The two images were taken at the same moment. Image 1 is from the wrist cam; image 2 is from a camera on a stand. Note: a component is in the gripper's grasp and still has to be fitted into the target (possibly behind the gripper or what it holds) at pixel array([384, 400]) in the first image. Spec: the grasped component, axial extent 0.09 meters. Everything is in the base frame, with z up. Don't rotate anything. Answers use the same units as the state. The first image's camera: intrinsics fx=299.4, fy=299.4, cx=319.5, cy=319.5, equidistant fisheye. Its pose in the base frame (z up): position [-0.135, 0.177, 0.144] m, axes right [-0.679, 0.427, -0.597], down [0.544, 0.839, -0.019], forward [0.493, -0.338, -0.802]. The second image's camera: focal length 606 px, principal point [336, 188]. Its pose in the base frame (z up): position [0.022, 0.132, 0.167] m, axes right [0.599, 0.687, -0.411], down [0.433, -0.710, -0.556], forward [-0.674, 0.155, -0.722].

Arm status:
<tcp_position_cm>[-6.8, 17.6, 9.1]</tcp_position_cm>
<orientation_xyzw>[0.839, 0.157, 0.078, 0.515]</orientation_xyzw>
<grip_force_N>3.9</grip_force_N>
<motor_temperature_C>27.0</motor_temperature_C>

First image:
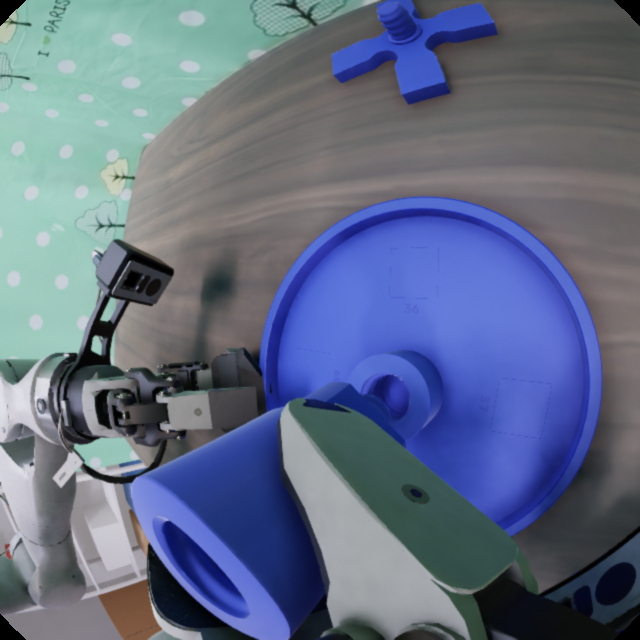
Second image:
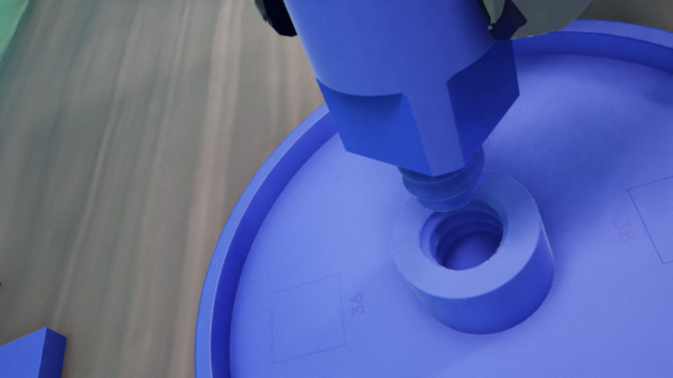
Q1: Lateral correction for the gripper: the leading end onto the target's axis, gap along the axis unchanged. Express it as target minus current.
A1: [0.1, -0.2, 0.0]
